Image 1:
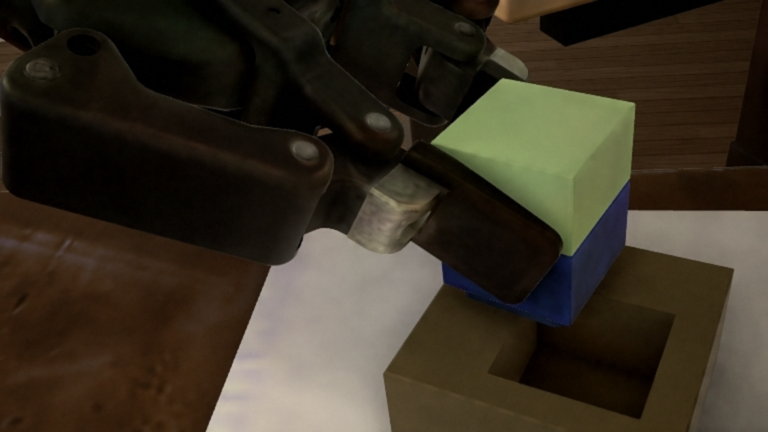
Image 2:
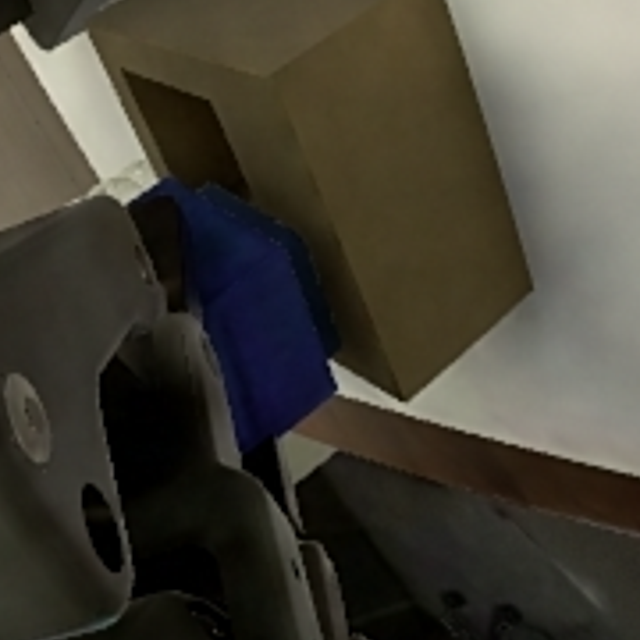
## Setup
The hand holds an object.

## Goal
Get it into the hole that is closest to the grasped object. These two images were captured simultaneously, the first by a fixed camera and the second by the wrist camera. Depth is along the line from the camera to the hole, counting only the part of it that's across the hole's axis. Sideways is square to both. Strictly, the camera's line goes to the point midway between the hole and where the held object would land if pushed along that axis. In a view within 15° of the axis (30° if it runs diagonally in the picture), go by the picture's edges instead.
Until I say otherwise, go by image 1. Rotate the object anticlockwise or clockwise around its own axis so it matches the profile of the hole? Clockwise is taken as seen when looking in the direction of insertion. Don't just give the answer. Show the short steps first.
Across its leading end, its midline runs from (486, 263) to (587, 296)
Matched to the hole, that would run from (483, 267) to (590, 292)
So it's rolled about 7° clockwise
Answer: Anticlockwise
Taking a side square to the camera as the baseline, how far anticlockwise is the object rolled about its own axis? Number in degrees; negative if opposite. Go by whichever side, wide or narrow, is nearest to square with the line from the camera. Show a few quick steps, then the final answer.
Across its leading end, its midline runs from (486, 263) to (587, 296)
Square to the camera, that would run from (479, 279) to (592, 279)
So it's rolled about 26° clockwise
Answer: -26
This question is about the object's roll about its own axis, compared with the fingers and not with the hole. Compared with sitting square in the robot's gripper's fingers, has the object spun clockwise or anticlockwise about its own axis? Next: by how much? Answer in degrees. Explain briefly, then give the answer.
Across its leading end, its midline runs from (486, 263) to (587, 296)
Square in the fingers, that would run from (483, 267) to (590, 292)
So it's rolled about 7° clockwise
Answer: Clockwise, 7°
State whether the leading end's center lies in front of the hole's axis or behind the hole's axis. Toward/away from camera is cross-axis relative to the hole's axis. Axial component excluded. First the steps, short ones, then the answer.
Image 1: leading end at (535, 279), hole at (583, 343)
Image 2: leading end at (275, 265), hole at (198, 164)
Let g be the gap along the axis, d the offset away from image 1's camera, and s the offset to the right in image 1
s ≈ -11.3 mm
In image 1 it looks 14.0 mm out along the axis: 0.71 g + 0.71 d + 0.03 s = 14.0
In image 2 it looks 20.7 mm across the axis (down is positive): 0.98 d - 0.18 s = 20.7
Solving: g = 1.1 mm, d = 19.0 mm
Answer: Behind
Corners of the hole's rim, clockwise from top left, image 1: (537, 280), (676, 314), (640, 419), (486, 373)
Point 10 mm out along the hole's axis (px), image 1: (585, 309)
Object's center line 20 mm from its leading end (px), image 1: (534, 211)
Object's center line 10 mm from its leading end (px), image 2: (227, 301)
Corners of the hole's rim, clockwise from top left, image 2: (119, 67), (210, 100), (284, 267), (189, 214)
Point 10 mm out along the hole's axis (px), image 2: (150, 195)
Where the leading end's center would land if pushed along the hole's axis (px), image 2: (282, 260)
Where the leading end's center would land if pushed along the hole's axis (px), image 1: (535, 283)
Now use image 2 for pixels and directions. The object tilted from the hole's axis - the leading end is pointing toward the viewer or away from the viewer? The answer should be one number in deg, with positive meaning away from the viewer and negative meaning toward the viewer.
1
